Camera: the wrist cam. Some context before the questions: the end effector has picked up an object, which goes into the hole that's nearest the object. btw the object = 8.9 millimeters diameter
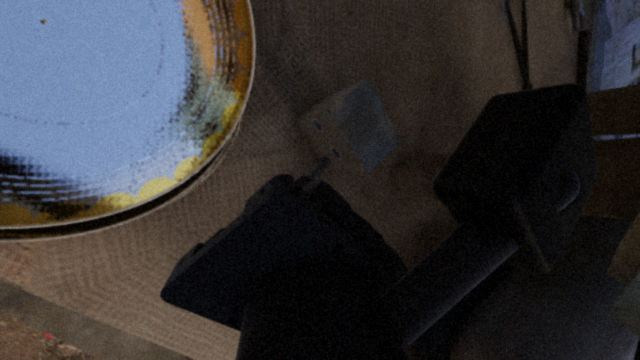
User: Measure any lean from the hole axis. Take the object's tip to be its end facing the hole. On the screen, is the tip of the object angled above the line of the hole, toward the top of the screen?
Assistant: Yes
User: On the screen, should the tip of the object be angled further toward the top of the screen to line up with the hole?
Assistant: No
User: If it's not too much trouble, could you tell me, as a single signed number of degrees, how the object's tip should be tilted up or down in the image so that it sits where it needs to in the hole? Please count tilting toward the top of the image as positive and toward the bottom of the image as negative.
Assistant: -4°
